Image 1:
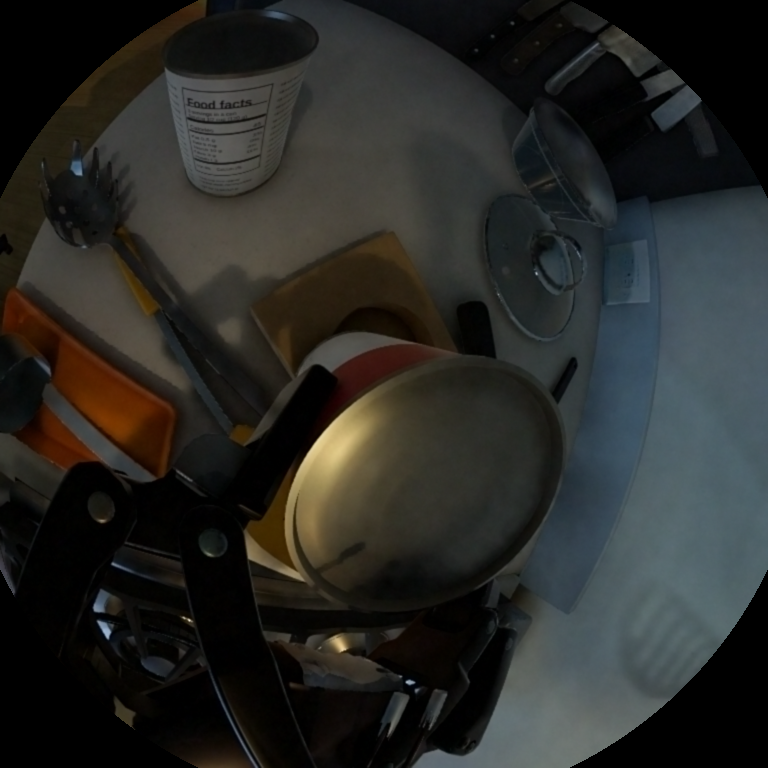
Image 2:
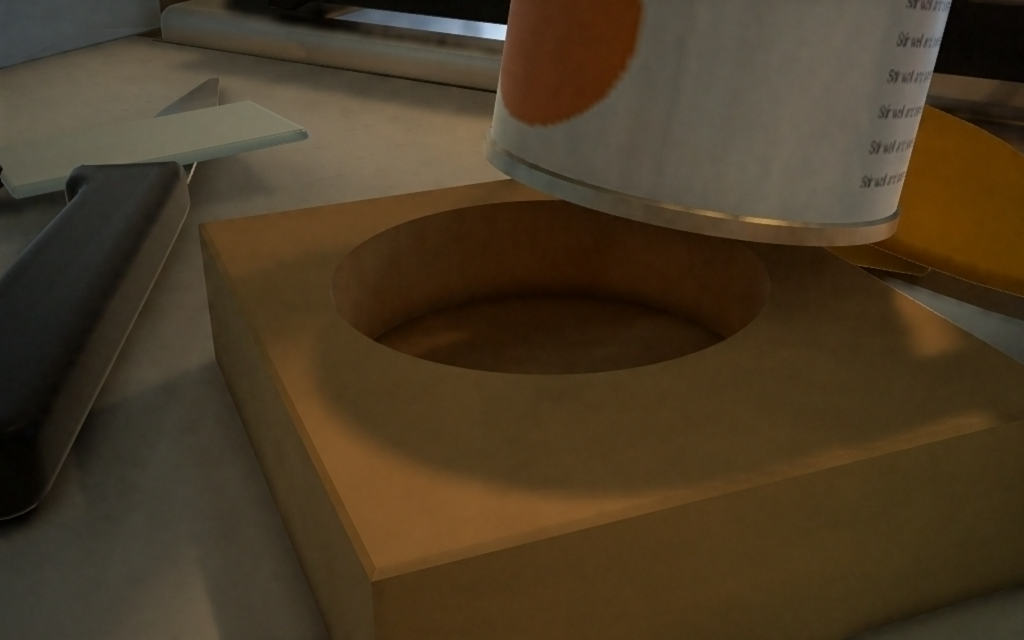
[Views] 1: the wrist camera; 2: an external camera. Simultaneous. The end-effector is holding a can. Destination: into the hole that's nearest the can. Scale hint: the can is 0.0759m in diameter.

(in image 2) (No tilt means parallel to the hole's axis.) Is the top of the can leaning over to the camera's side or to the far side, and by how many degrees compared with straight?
To the far side, 7 degrees.
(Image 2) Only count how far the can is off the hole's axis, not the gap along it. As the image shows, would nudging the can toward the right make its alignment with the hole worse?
Yes
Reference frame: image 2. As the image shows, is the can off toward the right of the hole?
Yes
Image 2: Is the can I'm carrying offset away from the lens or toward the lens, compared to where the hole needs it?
It's offset away from the lens.
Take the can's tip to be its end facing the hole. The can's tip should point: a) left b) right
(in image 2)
b
